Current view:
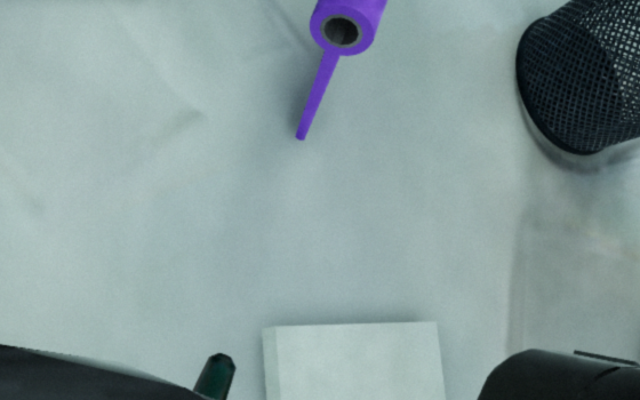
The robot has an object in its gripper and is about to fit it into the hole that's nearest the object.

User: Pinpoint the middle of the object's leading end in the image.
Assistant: (224, 355)
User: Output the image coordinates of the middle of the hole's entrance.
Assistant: (341, 31)
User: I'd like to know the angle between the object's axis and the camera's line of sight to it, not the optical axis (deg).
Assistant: 78°
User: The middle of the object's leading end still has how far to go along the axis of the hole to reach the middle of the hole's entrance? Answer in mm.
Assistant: 110 mm
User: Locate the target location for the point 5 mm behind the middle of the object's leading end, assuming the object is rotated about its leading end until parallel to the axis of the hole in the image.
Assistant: (218, 372)
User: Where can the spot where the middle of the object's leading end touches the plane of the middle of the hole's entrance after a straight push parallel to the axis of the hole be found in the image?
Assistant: (341, 46)
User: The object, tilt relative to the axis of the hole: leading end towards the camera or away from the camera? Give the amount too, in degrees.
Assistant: away, 1°
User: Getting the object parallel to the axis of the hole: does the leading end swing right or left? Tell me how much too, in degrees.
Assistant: left, 1°
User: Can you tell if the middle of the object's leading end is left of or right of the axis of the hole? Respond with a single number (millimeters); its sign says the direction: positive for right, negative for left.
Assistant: 2
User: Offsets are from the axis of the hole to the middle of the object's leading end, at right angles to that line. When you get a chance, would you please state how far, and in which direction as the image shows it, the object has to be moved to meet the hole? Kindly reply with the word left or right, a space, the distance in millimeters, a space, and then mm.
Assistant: left 2 mm
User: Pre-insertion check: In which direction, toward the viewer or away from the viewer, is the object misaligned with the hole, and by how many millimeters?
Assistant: Away from the viewer, 6 mm
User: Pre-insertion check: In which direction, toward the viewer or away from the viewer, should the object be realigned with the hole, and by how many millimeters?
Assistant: Toward the viewer, 6 mm
